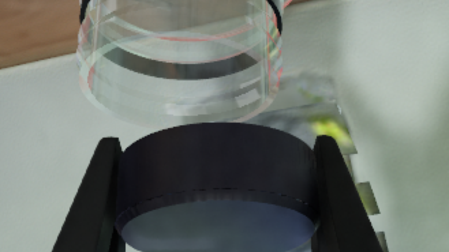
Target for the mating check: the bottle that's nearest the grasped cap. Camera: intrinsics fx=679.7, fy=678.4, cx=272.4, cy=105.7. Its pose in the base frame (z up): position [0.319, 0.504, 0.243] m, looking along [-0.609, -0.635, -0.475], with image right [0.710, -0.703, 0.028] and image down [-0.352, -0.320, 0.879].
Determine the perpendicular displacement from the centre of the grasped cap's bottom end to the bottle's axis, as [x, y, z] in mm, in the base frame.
[6.3, 15.0, 0.0]
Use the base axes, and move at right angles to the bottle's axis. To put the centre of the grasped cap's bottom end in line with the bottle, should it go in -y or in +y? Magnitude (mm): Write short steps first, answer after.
Move right ≈ -7.6 mm, along [0.63, -0.77, 0.00]
Move away from the camera ≈ -14.3 mm, along [-0.77, -0.63, 0.00]
y: -7.6 × -0.77 + -14.3 × -0.63 = 14.9 mm
So: +y, 14.9 mm
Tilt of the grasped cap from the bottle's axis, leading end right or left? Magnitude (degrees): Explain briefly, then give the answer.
Leading end at (218, 166)
10 mm back along its center line: (219, 214)
If it were straight, that would be at (218, 215)
The difference has a component of 1.1 px right
At about 5.25 px/mm, that's 1.1 / 5.25 = 0.2 mm
Its rear end leans asin(0.2 / 10) = 1° that way, so its leading end points left
So: left, 1°
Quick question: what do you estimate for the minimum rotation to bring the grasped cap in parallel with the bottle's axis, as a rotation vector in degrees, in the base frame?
[-1, -1, 0]
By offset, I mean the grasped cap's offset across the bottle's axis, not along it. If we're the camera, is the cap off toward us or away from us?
away from us
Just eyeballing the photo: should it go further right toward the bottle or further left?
It should go further left.
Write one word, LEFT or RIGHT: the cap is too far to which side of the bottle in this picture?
RIGHT
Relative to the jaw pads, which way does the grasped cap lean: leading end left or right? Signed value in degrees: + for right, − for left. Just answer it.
0
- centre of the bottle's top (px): (180, 88)
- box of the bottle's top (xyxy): [78, 31, 279, 131]
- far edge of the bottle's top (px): (181, 131)
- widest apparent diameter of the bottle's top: 201 px
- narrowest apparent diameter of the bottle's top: 99 px
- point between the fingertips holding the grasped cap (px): (218, 147)
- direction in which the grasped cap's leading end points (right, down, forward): [-0.05, -0.88, 0.48]
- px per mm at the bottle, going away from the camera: 2.7
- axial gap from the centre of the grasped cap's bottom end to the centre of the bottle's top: 9.6 mm
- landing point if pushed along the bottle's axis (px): (218, 123)
